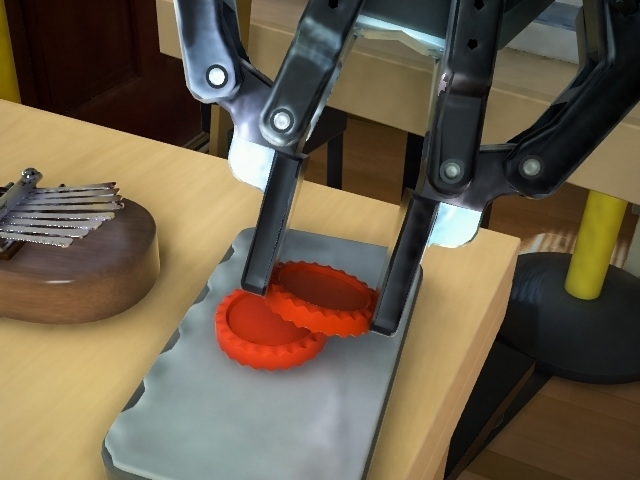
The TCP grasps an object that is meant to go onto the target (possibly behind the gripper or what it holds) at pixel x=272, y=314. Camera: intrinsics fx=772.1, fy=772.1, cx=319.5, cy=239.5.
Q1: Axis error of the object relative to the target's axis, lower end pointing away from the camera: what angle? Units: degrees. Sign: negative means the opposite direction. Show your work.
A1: If it were straight, the object would be seen about 51° from end-on
It's seen about 65° from end-on
Its upper end leans 65 - 51 = 14° away from the camera, so its lower end points toward the camera
So: -14
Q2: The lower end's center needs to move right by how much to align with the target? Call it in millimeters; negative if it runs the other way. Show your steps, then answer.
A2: Lower end at (318, 307), target at (272, 314)
Gap along the axis ≈ 5.3 mm
Pushed straight on, it lands at (318, 322)
Its miss has a component of 45.6 px right
Scale that way ≈ 3.6 px/mm
Offset = 45.6 / 3.6 = 12.7 mm
So: -12.7
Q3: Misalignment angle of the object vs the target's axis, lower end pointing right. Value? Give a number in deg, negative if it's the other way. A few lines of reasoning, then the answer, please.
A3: Lower end at (318, 307)
10 mm back along its center line: (328, 274)
If it were straight, that would be at (319, 277)
The difference has a component of 9.0 px right
At about 3.75 px/mm, that's 9.0 / 3.75 = 2.4 mm
Its upper end leans asin(2.4 / 10) = 14° that way, so its lower end points left
So: -14
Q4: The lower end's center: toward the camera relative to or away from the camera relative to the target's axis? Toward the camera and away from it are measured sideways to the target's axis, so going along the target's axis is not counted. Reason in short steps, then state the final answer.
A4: Lower end at (318, 307), target at (272, 314)
Gap along the axis ≈ 5.3 mm
Pushed straight on, it lands at (318, 322)
Its miss has a component of 7.6 px toward the camera
Scale that way ≈ 2.32 px/mm
Offset = 7.6 / 2.32 = 3.3 mm
So: toward
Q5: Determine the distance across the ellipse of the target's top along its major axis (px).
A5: 115 px
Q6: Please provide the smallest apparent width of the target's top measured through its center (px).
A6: 73 px
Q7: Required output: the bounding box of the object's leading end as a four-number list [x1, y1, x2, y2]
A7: [261, 279, 374, 338]
